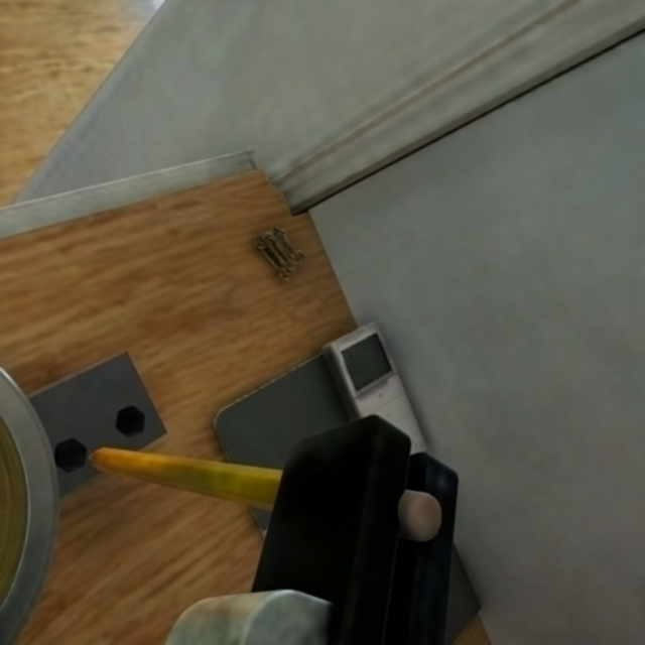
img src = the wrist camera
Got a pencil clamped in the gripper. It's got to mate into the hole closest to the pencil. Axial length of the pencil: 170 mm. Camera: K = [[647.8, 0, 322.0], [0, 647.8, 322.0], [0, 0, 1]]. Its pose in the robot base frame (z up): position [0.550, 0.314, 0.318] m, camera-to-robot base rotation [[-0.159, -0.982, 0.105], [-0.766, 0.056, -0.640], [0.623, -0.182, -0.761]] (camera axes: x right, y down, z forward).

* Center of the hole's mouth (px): (70, 455)
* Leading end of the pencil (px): (88, 456)
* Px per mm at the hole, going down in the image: 2.6
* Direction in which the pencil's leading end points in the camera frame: [-0.57, 0.12, 0.81]
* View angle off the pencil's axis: 15°
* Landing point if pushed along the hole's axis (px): (61, 458)
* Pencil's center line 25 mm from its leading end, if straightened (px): (115, 454)

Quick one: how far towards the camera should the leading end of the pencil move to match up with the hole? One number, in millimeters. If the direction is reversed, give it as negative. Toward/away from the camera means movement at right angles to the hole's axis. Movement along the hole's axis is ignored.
-3

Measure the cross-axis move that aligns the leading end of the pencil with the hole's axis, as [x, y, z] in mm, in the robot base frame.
[0.5, -3.4, 0.0]

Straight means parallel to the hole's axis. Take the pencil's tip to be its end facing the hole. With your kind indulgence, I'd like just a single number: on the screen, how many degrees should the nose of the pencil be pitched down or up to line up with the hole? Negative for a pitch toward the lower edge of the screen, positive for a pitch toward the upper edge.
-4°

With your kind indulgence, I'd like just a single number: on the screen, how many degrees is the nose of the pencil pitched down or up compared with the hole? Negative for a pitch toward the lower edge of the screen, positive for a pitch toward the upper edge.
+4°

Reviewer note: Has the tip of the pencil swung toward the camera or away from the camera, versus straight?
The tip has swung 4° away from the camera.

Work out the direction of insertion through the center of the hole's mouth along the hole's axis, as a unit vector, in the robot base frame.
[0.00, 0.00, -1.00]
